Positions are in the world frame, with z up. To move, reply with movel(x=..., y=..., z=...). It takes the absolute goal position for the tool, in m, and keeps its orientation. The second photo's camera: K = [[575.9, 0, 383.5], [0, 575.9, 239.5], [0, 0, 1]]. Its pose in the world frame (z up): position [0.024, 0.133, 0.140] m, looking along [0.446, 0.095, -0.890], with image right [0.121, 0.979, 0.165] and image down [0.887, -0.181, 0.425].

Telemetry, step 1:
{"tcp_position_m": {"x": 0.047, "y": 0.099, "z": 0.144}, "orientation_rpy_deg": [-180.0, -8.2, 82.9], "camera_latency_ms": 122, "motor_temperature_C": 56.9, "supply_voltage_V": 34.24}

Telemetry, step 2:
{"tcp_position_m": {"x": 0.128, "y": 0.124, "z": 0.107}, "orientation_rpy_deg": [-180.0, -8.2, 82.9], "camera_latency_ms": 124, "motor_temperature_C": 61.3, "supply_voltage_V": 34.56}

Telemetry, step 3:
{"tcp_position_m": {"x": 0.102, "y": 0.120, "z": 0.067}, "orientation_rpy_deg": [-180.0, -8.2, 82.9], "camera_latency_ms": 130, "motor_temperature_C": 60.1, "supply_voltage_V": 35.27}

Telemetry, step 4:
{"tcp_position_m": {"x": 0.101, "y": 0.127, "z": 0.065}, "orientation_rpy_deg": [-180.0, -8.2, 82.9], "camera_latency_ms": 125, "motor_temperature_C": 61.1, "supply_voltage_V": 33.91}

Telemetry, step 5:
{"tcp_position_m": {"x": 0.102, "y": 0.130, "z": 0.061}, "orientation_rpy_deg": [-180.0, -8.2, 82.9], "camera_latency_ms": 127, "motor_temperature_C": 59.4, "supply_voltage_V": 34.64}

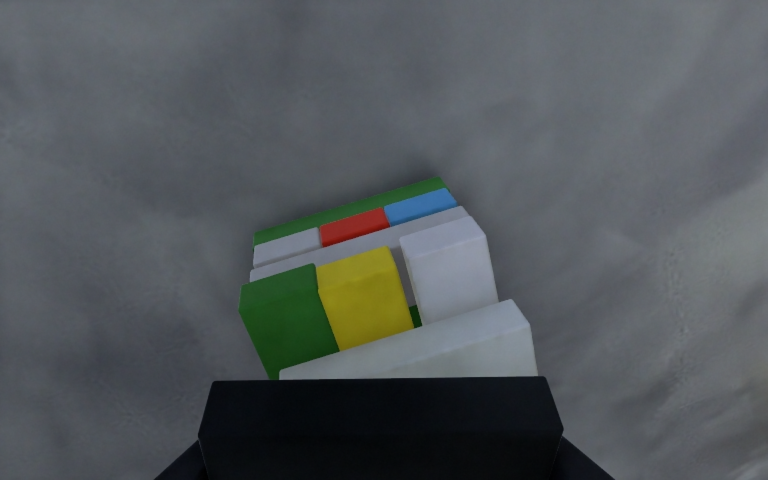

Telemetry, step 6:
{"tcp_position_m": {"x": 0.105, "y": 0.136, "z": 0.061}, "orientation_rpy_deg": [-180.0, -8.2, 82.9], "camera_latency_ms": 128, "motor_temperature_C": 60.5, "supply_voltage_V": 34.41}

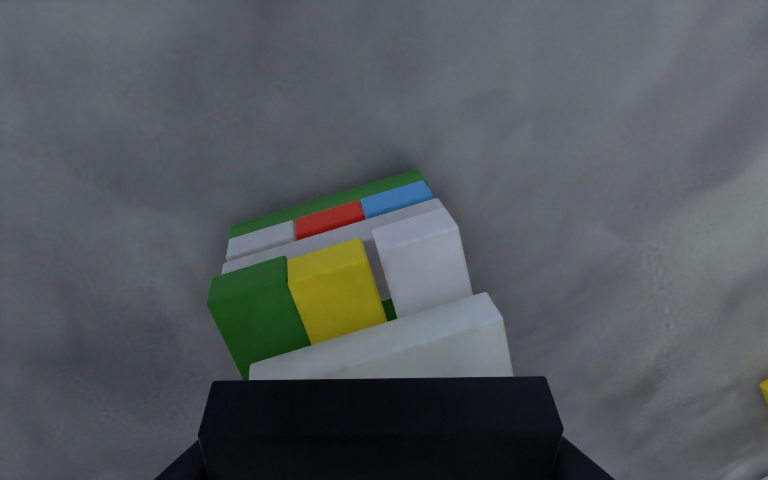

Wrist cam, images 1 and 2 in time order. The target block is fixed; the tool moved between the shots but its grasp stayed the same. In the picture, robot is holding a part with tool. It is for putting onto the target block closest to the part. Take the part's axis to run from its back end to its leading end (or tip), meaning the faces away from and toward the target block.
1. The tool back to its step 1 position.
movel(x=0.047, y=0.099, z=0.144)
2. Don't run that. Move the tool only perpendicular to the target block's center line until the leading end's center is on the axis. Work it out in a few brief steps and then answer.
Now at {"x": 0.105, "y": 0.136, "z": 0.061}
Move by {"x": -0.004, "y": -0.003, "z": 0.000}
x: 0.105 - 0.004 = 0.101
y: 0.136 - 0.003 = 0.133
z: 0.061 + 0.000 = 0.061
So: movel(x=0.101, y=0.133, z=0.061)
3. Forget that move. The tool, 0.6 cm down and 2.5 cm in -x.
movel(x=0.080, y=0.136, z=0.055)
